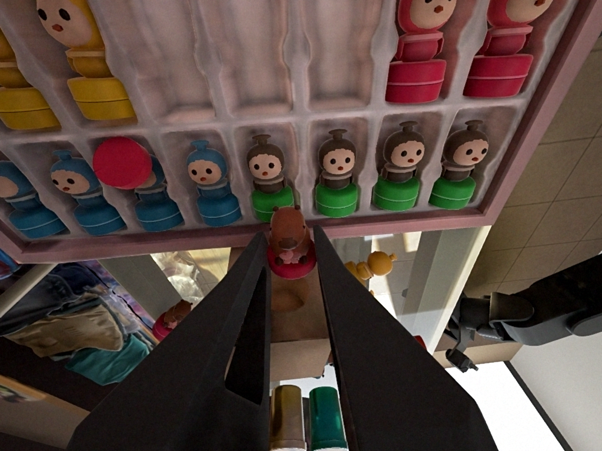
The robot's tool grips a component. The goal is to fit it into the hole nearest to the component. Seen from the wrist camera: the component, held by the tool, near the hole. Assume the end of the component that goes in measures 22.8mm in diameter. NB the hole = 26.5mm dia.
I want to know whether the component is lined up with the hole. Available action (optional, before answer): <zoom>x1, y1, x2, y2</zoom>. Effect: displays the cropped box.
<zoom>190, 160, 380, 350</zoom>
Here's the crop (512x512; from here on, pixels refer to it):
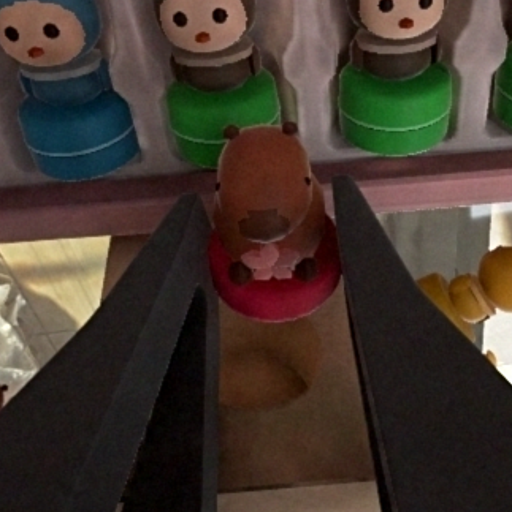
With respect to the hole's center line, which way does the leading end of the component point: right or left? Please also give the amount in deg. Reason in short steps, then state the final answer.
Leading end at [276, 263]
30 mm back along its center line: [260, 138]
If it were straight, that would be at [292, 115]
The difference has a component of 29.3 px left
At about 7.14 px/mm, that's 29.3 / 7.14 = 4.1 mm
Its tail end leans asin(4.1 / 30) = 8° that way, so its leading end points right
Answer: right, 8°
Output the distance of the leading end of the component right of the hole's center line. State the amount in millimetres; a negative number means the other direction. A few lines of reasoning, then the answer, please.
Leading end at [276, 263], hole at [254, 348]
Gap along the axis ≈ 23.0 mm
Pushed straight in, it lands at [267, 348]
Its miss has a component of 12.8 px right
Scale that way ≈ 5.16 px/mm
Offset = 12.8 / 5.16 = 2.5 mm
Answer: 2.5
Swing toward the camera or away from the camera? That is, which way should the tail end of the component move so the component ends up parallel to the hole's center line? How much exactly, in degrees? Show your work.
Leading end at [276, 263]
30 mm back along its center line: [260, 138]
If it were straight, that would be at [292, 115]
The difference has a component of 21.7 px toward the camera
At about 3.82 px/mm, that's 21.7 / 3.82 = 5.7 mm
Its tail end leans asin(5.7 / 30) = 11° that way, so its leading end points away from the camera
Answer: away, 11°
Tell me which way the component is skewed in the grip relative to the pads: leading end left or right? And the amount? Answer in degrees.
left, 4°
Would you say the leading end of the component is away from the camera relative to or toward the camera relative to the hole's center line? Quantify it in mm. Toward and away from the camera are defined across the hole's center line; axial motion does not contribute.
away, 0.3 mm
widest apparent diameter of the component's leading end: 133 px
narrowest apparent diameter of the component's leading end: 109 px
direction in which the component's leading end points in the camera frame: [0.05, 0.67, 0.74]
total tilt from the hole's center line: 14°
